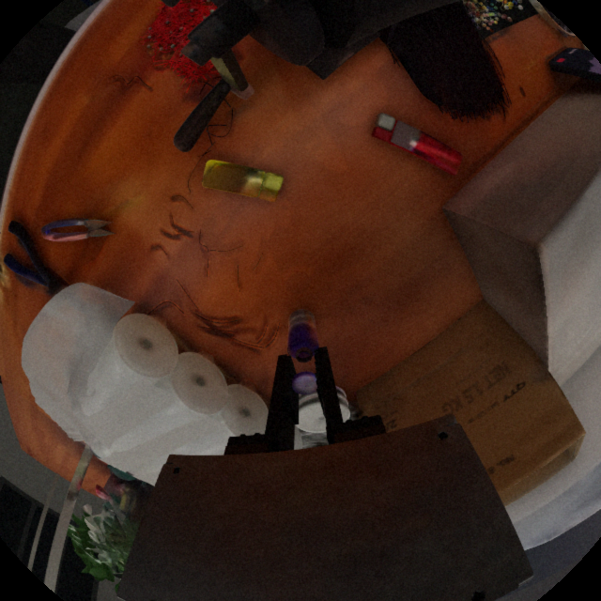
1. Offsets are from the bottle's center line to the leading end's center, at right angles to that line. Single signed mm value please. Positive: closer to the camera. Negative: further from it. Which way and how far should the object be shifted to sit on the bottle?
-6.5
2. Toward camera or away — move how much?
6.5 mm away from the camera.
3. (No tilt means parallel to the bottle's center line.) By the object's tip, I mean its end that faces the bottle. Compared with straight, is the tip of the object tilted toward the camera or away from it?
The tip is tilted 13° away from the camera.
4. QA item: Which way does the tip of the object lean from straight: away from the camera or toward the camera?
The tip leans 13° away from the camera.
